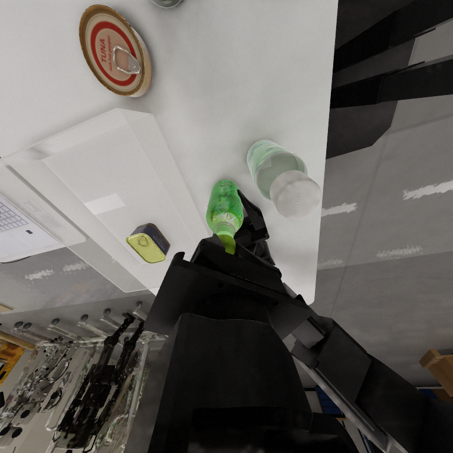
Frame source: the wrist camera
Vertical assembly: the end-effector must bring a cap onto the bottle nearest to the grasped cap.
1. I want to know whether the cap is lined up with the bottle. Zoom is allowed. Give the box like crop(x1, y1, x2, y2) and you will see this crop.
crop(160, 190, 260, 290)
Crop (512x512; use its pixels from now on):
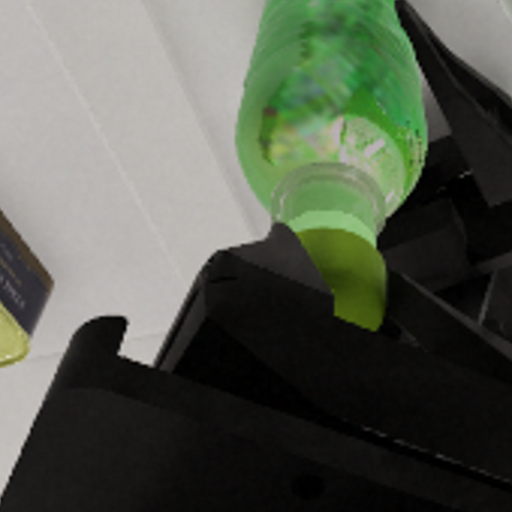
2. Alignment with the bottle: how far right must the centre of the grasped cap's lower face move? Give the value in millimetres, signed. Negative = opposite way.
-0.3
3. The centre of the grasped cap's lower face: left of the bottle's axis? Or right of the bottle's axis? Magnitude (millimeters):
0.3 mm right
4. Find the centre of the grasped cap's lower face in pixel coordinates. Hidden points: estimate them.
(326, 273)
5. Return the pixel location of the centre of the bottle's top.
(326, 248)
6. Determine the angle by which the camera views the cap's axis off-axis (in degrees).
43
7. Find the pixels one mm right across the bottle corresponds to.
3.8
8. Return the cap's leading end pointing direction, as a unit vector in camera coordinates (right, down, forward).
[0.03, -0.59, 0.81]
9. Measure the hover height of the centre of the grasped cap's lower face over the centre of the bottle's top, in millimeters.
7.2
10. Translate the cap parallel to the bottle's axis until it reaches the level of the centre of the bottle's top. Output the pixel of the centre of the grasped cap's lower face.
(327, 254)
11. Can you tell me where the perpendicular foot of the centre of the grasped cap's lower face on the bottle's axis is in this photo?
(325, 267)
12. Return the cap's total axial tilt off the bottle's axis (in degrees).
1
